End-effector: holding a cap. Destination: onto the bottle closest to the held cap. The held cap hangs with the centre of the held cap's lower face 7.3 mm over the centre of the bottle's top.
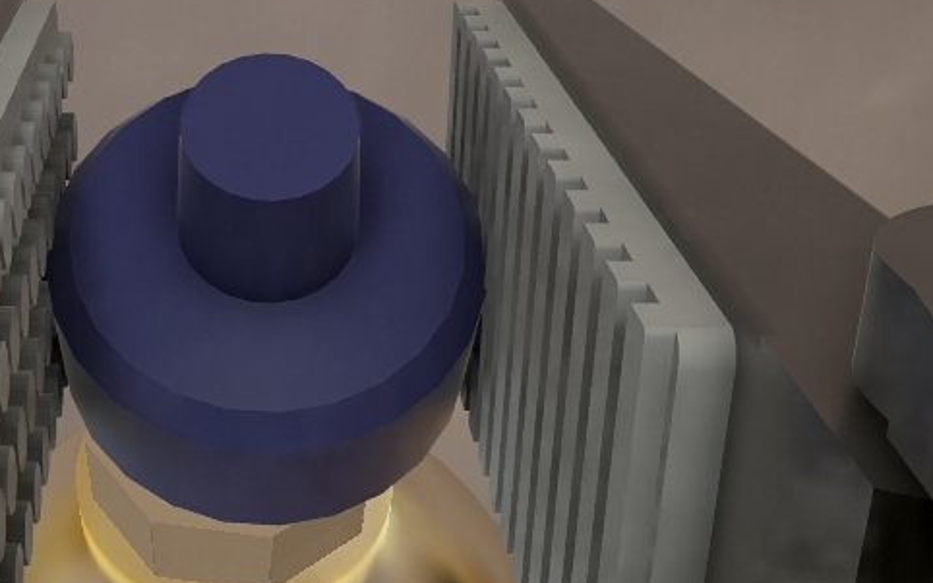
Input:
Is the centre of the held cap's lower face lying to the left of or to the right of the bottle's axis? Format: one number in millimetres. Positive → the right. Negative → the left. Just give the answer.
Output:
1.9
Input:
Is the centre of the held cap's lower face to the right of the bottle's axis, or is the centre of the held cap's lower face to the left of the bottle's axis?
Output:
right
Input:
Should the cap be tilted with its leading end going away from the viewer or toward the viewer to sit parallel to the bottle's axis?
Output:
toward
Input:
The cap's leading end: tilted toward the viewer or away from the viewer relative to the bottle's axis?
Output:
away
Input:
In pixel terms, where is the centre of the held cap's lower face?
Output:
[265, 339]
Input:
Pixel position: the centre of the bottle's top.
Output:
[235, 411]
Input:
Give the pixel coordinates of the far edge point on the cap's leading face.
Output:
[265, 171]
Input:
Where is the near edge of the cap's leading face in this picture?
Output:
[266, 526]
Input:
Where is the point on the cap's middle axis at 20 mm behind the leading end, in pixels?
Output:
[269, 148]
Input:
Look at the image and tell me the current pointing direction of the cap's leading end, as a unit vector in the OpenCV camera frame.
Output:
[-0.01, 0.45, 0.90]
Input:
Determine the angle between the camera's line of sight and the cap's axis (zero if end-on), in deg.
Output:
28.9°
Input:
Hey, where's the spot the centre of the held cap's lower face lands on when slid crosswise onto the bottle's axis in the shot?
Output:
[235, 341]
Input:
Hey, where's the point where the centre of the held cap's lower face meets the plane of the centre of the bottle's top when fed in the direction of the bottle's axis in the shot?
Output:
[264, 408]
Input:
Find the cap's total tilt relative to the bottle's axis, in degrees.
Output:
9.8°
